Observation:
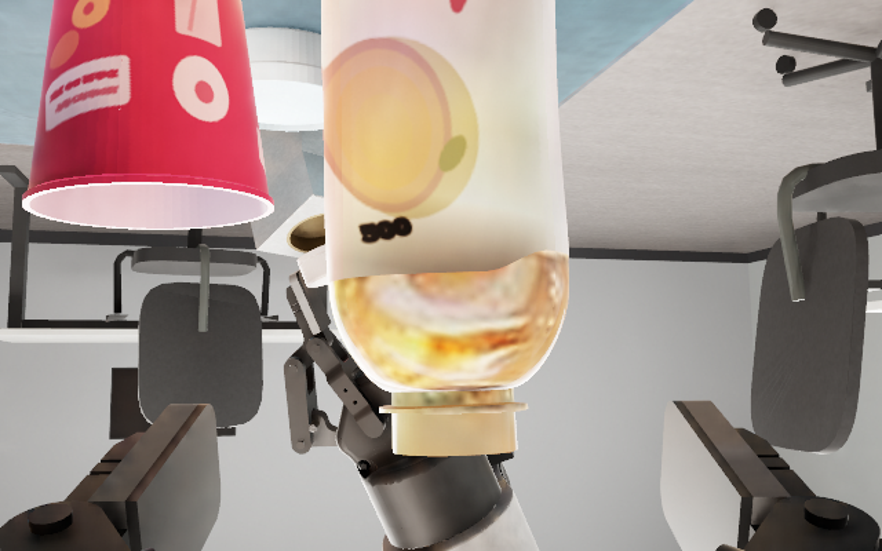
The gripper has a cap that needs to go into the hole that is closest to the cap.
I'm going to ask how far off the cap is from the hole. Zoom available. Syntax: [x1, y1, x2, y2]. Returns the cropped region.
[250, 190, 390, 330]
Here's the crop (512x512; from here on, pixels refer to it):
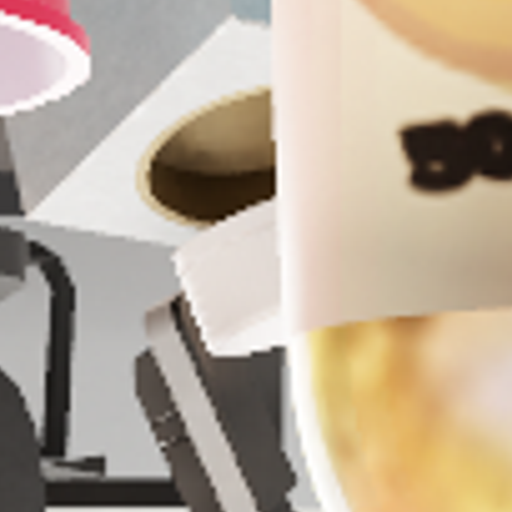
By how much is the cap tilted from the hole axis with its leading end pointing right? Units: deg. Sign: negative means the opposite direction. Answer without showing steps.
-6
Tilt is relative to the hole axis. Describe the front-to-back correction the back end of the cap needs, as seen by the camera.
Leaning toward the camera
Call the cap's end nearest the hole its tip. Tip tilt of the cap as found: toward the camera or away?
As found, the tip is tilted 20° toward the camera.
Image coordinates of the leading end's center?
(286, 216)
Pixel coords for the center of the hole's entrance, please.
(269, 157)
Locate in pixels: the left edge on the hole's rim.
(148, 188)
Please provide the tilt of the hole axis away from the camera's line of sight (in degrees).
59°
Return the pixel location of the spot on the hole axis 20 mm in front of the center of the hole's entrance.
(296, 261)
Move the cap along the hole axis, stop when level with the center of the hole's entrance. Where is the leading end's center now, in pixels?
(273, 164)
